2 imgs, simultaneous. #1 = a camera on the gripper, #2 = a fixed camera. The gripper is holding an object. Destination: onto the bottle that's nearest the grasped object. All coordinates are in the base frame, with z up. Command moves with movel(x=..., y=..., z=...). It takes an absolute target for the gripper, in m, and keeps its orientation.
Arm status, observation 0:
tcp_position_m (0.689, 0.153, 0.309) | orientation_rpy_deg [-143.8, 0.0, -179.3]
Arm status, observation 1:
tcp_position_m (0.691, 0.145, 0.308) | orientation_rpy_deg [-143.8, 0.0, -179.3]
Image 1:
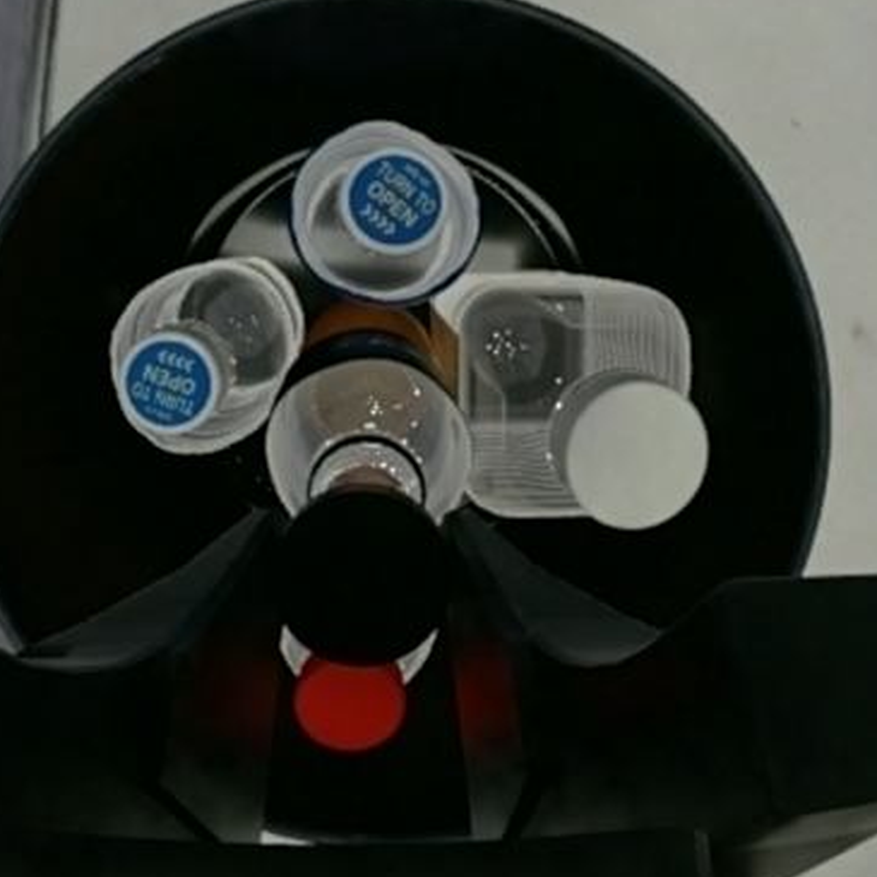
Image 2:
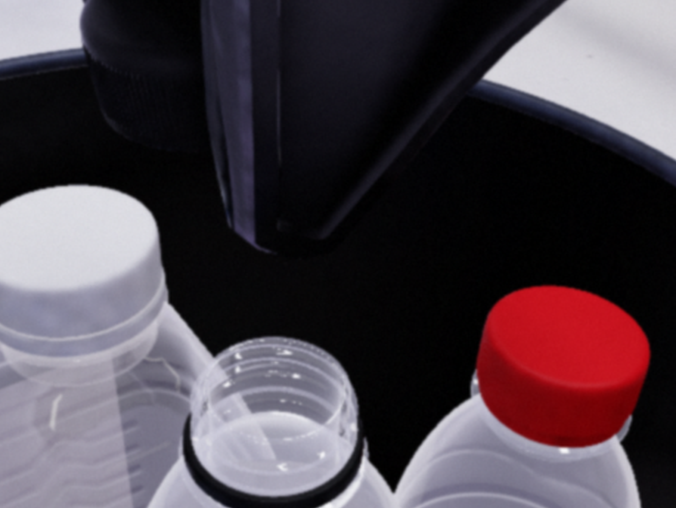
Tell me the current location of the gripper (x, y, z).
(0.691, 0.145, 0.308)
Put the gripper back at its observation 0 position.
movel(x=0.689, y=0.153, z=0.309)
